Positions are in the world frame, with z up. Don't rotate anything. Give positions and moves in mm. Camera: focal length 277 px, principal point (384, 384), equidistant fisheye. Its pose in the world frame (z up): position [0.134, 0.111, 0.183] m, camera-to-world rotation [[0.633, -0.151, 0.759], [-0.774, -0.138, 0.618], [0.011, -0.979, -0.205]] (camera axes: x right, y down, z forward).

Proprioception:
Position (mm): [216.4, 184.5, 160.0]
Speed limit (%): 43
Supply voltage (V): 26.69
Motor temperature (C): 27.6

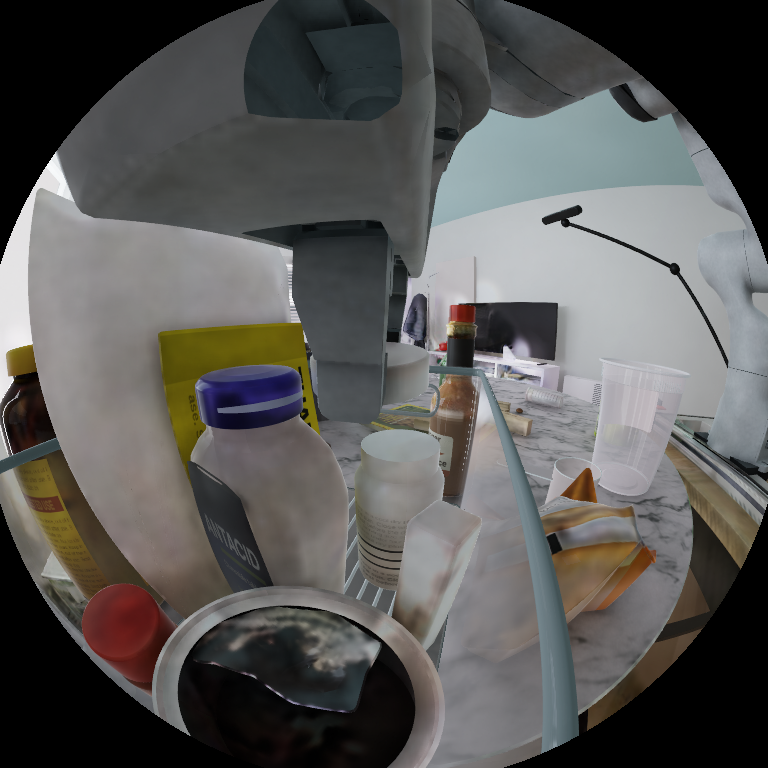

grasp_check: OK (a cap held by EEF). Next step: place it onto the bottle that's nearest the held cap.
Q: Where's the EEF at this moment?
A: [216.4, 184.5, 160.0]
